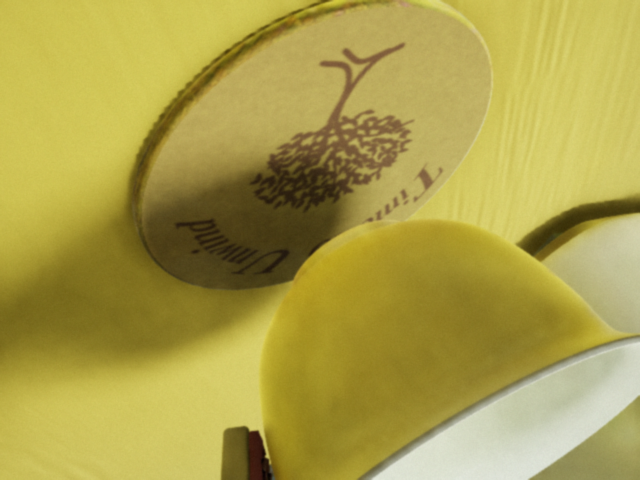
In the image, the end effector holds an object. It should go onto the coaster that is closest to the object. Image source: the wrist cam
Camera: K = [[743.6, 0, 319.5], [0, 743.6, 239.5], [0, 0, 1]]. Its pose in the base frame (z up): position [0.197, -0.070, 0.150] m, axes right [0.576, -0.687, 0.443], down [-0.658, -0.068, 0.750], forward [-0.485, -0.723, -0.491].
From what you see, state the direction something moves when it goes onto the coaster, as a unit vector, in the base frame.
[0.00, 0.00, -1.00]

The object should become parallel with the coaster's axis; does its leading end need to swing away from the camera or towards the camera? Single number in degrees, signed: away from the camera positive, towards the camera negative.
-1

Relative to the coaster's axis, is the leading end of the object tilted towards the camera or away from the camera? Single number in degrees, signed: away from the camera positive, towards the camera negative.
+1

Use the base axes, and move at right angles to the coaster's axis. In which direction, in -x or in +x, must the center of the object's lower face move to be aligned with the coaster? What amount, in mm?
+x, 8.6 mm

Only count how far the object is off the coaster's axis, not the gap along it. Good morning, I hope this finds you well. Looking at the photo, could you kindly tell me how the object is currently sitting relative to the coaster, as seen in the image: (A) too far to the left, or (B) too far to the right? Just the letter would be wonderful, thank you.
A

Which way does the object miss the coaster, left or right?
left

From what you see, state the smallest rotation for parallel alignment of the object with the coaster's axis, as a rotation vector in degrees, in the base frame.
[1, -1, 0]

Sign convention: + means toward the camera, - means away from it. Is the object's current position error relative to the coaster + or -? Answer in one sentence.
The error is -.
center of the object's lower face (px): (352, 266)
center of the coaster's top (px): (327, 170)
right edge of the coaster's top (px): (494, 66)
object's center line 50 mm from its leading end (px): (464, 448)
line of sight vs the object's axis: 62 degrees
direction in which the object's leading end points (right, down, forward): [-0.44, -0.74, 0.51]

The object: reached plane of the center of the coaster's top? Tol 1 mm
no
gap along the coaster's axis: 24.4 mm
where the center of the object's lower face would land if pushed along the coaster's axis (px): (308, 193)
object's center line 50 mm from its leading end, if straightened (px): (463, 450)
